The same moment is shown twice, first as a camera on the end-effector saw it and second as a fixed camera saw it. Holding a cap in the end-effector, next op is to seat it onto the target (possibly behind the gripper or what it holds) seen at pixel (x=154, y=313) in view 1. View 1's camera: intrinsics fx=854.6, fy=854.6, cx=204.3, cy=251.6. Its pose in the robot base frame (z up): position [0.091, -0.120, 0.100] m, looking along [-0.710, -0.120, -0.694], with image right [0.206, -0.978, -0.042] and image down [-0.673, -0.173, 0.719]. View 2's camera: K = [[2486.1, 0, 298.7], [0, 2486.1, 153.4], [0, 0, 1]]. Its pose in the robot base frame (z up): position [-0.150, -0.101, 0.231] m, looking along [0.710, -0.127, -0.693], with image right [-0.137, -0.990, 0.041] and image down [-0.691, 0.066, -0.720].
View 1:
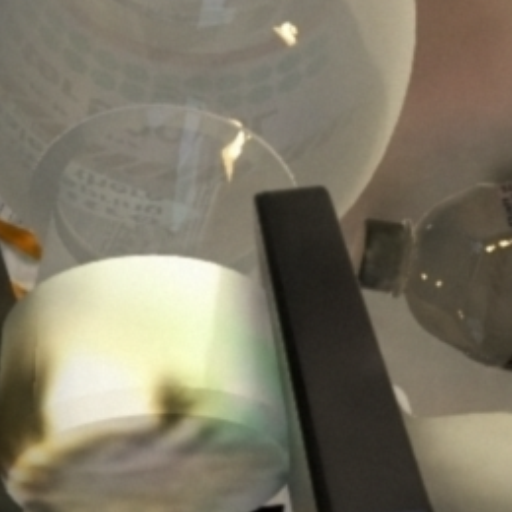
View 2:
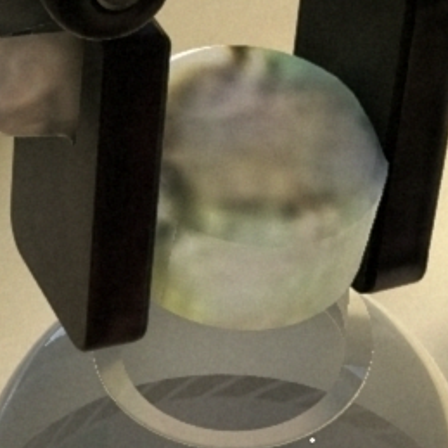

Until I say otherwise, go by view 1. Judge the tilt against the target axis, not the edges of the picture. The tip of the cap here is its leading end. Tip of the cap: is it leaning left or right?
Left.

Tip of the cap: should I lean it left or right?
Right.

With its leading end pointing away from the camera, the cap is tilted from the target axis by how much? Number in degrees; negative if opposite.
-4

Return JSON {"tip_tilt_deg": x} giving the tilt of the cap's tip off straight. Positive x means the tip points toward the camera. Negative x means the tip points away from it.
{"tip_tilt_deg": 4}
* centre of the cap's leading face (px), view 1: [145, 344]
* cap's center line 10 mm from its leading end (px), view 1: [149, 439]
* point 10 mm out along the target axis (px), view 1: [145, 398]
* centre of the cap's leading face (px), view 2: [232, 226]
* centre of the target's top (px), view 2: [236, 250]
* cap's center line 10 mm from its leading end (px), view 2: [248, 160]
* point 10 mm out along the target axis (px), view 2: [238, 181]
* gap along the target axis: 3.8 mm
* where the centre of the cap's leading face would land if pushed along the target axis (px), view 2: [231, 252]
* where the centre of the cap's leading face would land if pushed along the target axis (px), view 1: [149, 313]

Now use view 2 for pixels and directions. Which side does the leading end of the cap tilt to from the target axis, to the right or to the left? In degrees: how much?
8° left

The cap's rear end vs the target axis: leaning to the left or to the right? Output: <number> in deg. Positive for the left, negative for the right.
-8

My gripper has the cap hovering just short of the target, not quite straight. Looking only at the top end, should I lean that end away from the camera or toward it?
Away from the camera.
